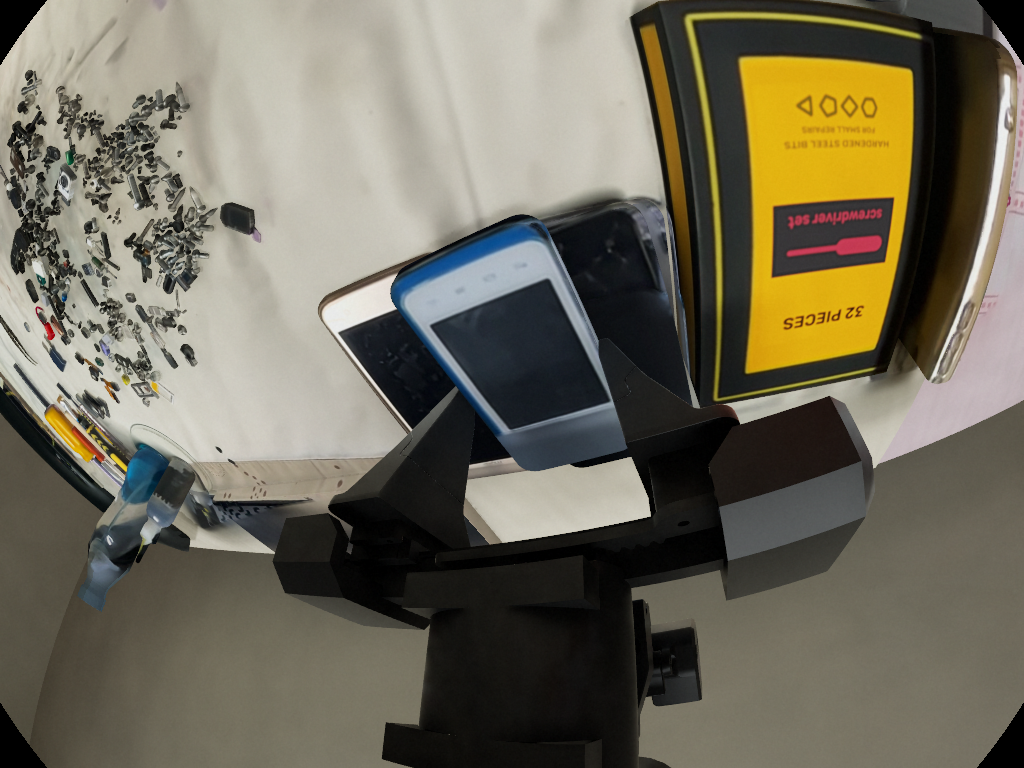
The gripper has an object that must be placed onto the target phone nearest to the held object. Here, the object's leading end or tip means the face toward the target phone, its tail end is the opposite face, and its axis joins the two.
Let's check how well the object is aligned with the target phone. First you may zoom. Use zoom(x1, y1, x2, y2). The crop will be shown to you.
zoom(210, 10, 780, 580)
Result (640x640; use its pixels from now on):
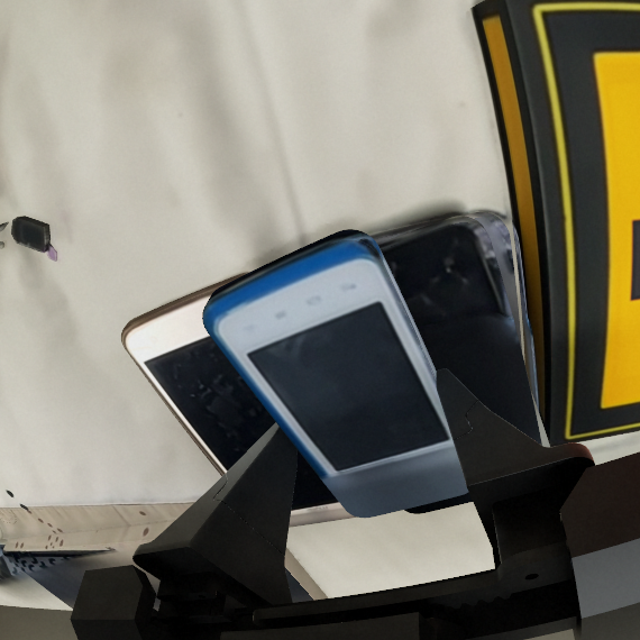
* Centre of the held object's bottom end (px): (359, 396)
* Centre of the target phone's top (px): (438, 405)
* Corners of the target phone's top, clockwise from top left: (268, 295), (483, 214), (549, 483), (406, 518)
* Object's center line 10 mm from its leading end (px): (358, 413)
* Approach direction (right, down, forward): [0.07, -0.68, 0.73]
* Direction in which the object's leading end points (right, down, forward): [0.06, -0.69, 0.72]
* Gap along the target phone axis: 6 mm
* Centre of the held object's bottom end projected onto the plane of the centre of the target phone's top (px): (360, 385)
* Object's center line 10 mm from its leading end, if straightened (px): (358, 413)
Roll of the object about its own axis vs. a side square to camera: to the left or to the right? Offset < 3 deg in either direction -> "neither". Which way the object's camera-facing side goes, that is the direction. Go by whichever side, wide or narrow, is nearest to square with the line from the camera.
Left
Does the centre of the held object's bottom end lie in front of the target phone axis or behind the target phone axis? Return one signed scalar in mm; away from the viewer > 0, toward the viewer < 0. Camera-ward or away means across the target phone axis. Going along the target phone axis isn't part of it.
-12
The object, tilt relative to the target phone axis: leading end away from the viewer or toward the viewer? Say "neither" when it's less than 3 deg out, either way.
neither
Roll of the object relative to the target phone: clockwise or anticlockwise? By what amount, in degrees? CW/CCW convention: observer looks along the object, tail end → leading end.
Anticlockwise, 0.9 deg
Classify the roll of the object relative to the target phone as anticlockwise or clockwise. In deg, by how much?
Anticlockwise, 0.9 deg
